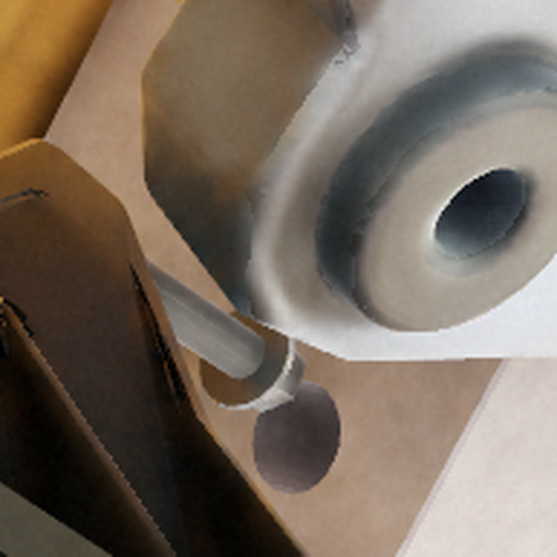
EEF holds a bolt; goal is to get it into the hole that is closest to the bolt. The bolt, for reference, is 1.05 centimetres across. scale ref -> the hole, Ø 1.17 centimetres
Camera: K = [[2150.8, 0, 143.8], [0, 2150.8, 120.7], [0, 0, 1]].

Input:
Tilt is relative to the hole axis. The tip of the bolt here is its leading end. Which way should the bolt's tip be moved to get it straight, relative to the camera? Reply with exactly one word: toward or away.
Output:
toward
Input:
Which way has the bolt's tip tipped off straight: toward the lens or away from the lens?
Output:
Away from the lens, by 4.0°.
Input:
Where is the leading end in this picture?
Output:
[277, 377]
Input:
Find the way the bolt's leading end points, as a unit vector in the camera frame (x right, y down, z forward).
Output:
[0.58, 0.44, 0.68]
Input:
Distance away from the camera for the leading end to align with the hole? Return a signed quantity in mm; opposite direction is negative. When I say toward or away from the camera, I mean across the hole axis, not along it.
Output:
+4
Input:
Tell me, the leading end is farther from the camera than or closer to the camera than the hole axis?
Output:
closer
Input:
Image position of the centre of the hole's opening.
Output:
[295, 436]
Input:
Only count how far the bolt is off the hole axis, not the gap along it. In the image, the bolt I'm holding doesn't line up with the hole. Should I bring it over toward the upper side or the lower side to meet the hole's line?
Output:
lower
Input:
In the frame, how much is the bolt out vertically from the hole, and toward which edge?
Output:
5 mm, toward the top edge
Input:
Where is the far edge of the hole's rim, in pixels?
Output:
[254, 425]
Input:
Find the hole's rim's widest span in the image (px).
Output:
117 px
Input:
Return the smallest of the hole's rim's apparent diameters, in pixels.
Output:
87 px
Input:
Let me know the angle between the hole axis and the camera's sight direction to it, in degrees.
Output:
41.5°
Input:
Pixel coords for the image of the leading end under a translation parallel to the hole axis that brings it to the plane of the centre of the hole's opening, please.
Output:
[338, 394]
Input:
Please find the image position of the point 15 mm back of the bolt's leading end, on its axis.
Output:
[191, 319]
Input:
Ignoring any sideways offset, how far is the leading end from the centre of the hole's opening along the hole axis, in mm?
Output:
9 mm
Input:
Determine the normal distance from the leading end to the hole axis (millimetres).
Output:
7 mm
